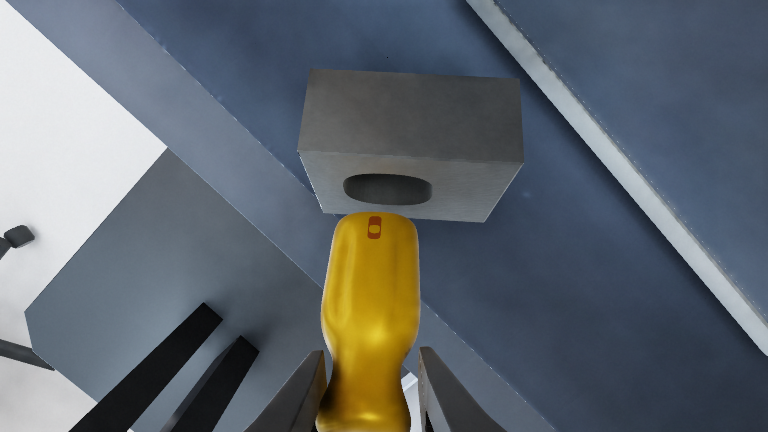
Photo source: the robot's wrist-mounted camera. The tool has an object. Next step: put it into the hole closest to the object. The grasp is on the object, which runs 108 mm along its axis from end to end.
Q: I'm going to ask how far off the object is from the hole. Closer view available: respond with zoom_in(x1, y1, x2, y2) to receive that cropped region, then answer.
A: zoom_in(230, 72, 590, 432)
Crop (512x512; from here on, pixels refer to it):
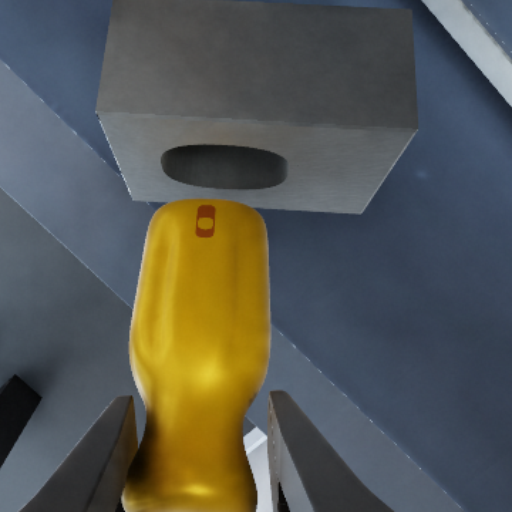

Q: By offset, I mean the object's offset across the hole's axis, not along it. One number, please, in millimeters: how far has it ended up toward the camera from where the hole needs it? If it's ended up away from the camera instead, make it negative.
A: -9 mm

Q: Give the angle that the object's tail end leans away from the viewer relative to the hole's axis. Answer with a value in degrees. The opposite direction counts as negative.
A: -23

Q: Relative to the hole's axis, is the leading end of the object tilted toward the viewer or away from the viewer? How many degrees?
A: away, 23°

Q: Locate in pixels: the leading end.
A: (208, 224)

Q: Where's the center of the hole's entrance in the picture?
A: (224, 169)

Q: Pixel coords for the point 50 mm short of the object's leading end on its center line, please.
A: (193, 443)

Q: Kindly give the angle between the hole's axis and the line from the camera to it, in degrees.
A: 66°

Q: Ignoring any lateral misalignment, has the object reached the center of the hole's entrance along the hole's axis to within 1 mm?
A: no
